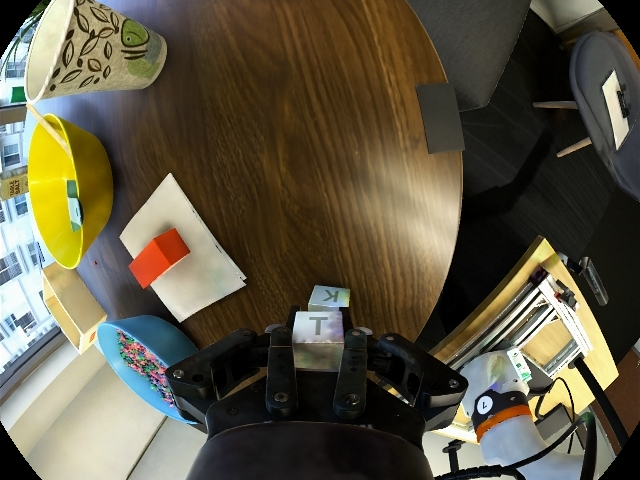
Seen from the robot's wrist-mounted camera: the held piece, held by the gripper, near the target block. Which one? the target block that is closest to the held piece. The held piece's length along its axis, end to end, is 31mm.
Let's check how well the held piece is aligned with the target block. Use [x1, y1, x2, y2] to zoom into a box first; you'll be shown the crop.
[240, 250, 370, 380]
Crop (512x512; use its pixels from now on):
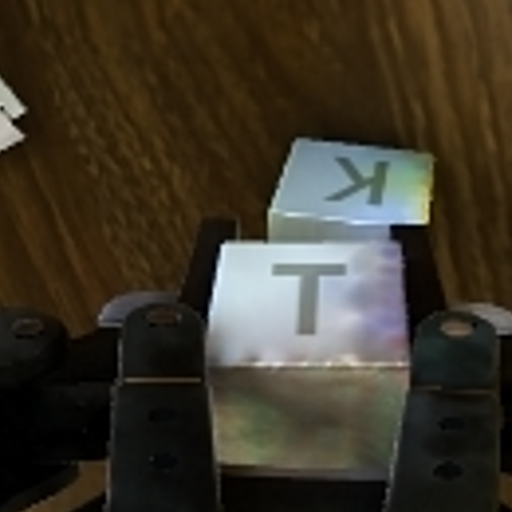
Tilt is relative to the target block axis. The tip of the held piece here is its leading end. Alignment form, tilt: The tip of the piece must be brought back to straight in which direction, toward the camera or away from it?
The tip must be brought back 3° toward the camera.
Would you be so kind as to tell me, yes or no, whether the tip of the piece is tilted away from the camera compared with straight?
Yes
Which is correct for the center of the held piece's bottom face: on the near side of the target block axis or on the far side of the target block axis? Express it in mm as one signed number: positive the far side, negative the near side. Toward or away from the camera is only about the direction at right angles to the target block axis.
-8.9
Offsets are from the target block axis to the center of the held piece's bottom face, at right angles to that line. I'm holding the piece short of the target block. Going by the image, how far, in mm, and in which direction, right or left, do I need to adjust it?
4.1 mm, right
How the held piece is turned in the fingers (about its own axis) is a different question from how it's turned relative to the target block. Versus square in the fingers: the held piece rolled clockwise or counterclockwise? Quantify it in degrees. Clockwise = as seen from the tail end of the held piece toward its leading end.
counterclockwise, 2 degrees
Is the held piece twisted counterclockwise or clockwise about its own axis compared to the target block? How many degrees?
counterclockwise, 3 degrees
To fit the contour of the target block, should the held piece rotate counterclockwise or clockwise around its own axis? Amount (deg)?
clockwise, 3 degrees
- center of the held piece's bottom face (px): (312, 309)
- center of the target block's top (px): (342, 282)
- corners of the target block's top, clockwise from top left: (266, 211), (425, 230), (412, 346), (266, 328)
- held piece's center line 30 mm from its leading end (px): (306, 434)
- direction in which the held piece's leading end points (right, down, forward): [0.03, -0.33, 0.95]
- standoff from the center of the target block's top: 19.8 mm
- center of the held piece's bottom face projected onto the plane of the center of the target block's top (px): (330, 242)
